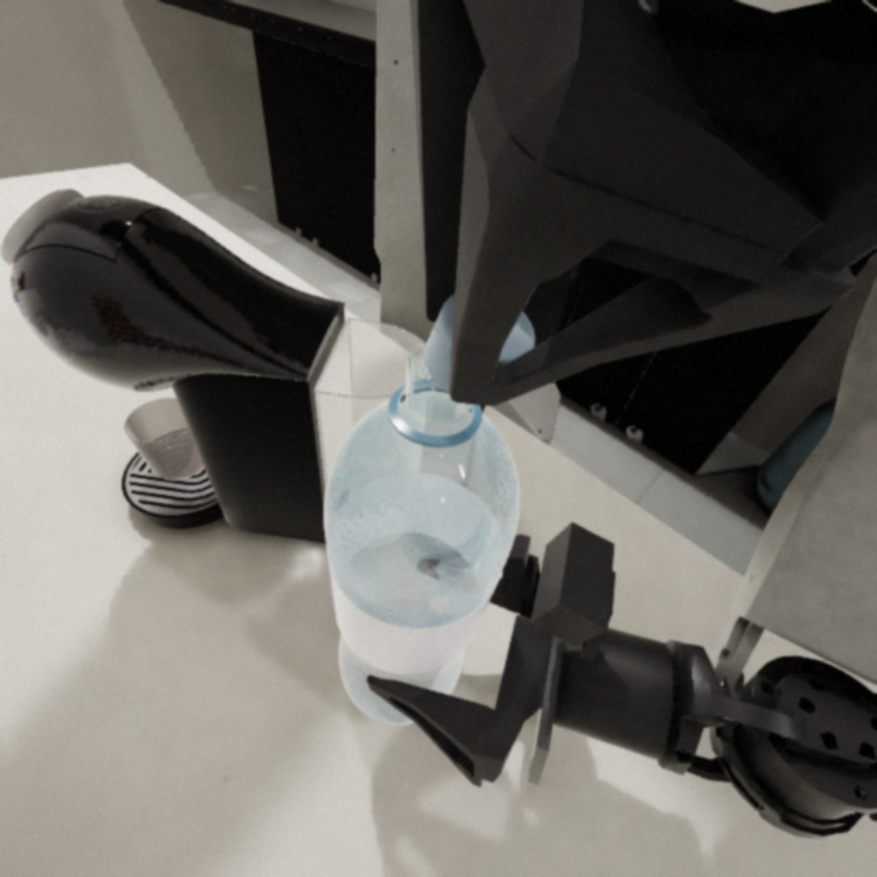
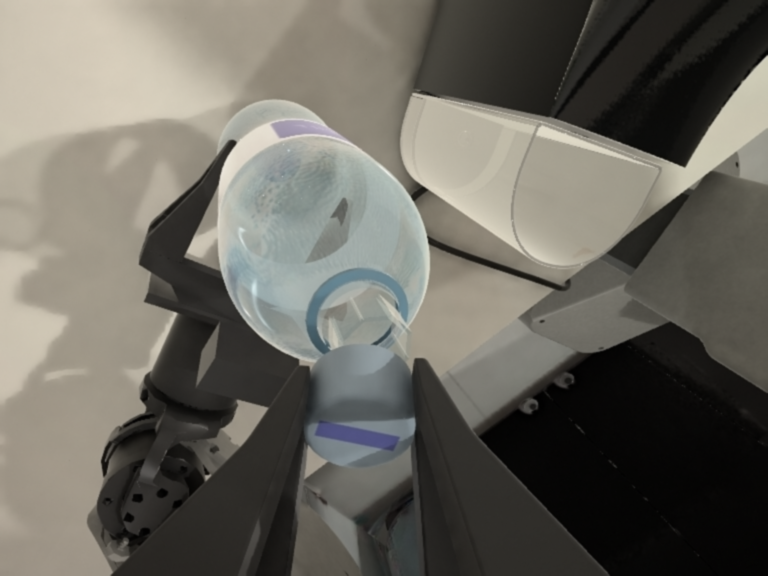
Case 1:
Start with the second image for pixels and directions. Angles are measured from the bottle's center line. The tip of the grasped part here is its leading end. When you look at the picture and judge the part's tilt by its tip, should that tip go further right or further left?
The tip should go further left.

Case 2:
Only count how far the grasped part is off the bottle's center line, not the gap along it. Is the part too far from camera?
Yes

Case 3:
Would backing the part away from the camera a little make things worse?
Yes

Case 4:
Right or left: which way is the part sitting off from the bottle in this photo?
left
